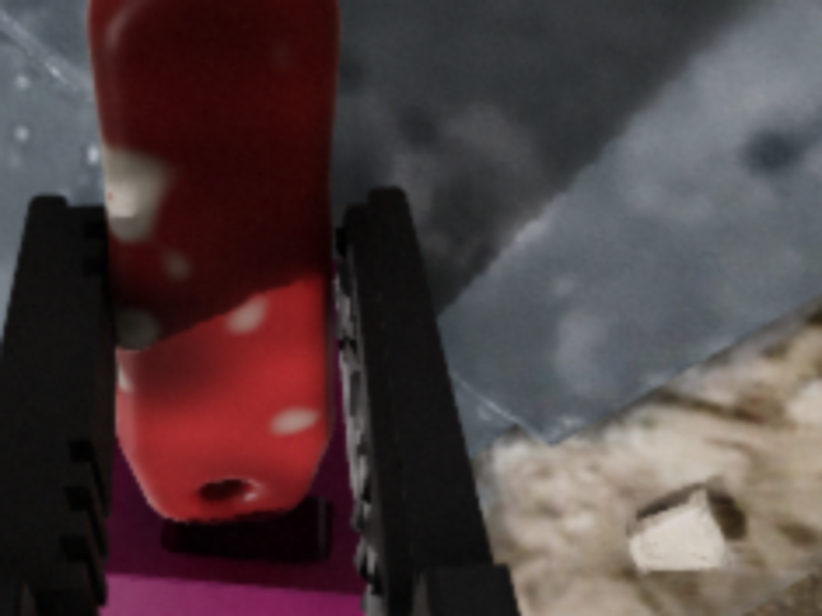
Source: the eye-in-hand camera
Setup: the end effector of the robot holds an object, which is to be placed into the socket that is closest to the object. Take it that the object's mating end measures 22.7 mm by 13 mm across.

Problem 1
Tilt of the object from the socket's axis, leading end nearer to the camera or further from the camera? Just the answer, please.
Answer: Further
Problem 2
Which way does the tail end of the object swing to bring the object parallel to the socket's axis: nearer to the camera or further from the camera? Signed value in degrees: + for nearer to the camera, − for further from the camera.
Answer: -28
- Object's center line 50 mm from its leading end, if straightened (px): (215,156)
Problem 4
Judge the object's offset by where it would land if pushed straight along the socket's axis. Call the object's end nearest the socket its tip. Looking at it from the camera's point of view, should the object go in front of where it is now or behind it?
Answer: front
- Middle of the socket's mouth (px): (248,524)
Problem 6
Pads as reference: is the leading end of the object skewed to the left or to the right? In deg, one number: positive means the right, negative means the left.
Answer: 0
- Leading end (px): (226,482)
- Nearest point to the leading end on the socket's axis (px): (247,498)
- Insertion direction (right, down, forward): [0.02, 0.91, 0.42]
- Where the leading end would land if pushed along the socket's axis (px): (227,508)
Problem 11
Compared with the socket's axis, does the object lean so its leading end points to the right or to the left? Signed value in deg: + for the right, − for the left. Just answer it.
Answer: 0
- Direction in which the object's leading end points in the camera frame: [0.00, 0.60, 0.80]
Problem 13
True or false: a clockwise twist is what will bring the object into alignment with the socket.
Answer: True
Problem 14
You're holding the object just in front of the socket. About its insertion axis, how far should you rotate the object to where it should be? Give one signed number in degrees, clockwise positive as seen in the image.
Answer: +11°
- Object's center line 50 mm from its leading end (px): (221,296)
